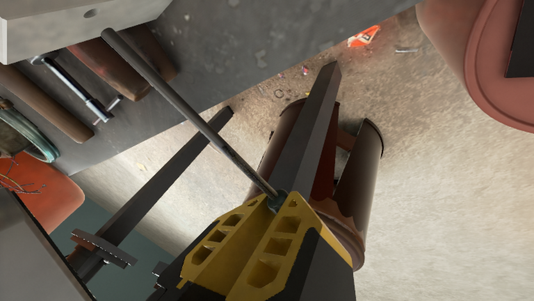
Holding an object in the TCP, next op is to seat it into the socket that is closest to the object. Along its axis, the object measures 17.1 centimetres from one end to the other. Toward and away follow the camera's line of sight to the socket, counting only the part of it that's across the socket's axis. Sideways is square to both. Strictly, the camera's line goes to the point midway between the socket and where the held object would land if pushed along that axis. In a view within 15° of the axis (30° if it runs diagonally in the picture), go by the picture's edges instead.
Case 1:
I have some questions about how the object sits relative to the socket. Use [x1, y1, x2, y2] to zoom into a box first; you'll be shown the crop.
[50, 0, 180, 130]
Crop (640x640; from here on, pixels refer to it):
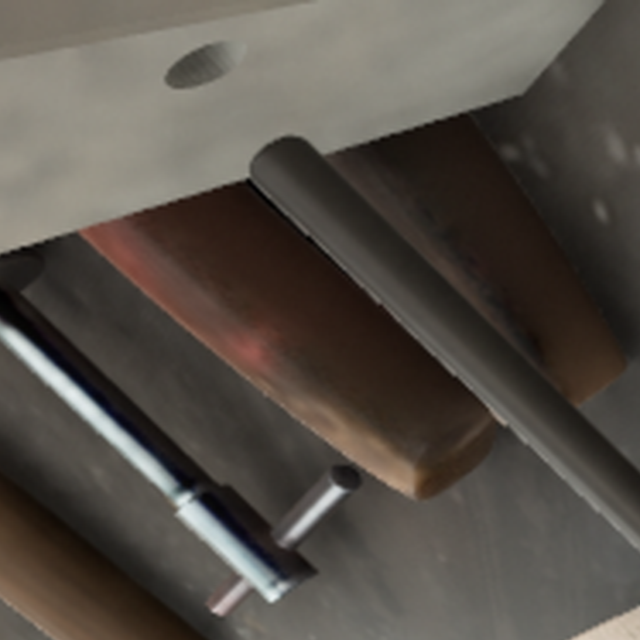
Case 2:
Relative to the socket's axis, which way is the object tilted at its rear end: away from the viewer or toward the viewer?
toward
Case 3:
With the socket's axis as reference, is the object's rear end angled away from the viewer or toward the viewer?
toward
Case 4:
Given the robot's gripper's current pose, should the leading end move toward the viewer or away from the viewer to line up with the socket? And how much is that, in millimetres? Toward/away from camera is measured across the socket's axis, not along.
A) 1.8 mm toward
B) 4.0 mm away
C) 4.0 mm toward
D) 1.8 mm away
B
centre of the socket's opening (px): (206, 65)
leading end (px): (273, 153)
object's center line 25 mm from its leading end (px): (549, 430)
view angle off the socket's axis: 72 degrees
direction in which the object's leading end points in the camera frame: [-0.59, -0.69, -0.42]
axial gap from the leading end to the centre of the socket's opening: 7.2 mm
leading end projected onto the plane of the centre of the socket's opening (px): (184, 48)
